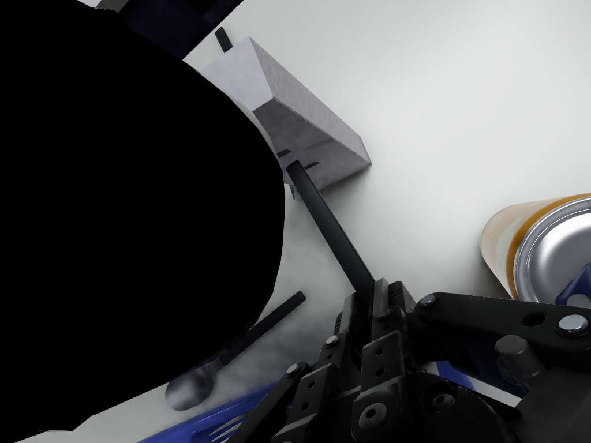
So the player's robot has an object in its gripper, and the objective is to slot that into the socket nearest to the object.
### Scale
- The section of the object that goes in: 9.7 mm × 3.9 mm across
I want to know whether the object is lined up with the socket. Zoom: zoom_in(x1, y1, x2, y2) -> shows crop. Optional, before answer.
zoom_in(240, 120, 350, 230)
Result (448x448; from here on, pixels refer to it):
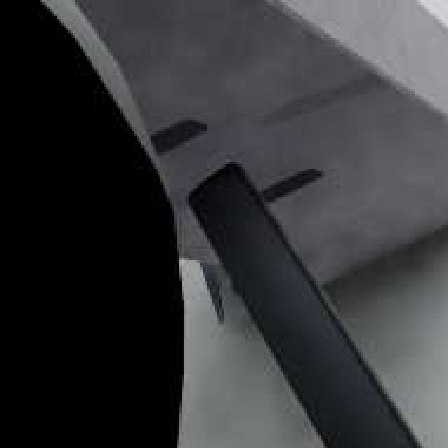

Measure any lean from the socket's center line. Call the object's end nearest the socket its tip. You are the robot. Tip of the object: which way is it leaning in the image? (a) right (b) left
b

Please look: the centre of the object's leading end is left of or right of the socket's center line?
Right

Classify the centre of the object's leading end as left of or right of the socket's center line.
Right

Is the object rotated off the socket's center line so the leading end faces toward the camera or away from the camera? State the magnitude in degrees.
Away, 2°

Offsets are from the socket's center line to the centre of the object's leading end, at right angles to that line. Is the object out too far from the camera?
Yes

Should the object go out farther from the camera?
No

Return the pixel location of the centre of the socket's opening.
[153, 146]

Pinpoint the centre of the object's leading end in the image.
[210, 176]

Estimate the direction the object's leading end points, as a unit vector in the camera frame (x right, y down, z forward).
[-0.49, -0.85, 0.17]

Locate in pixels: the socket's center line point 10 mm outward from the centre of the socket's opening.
[181, 215]

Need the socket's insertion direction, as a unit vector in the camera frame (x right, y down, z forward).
[-0.36, -0.92, 0.14]

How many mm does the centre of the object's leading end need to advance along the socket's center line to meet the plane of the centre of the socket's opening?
5.5 mm

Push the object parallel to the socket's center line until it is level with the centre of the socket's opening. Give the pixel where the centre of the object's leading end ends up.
[195, 139]
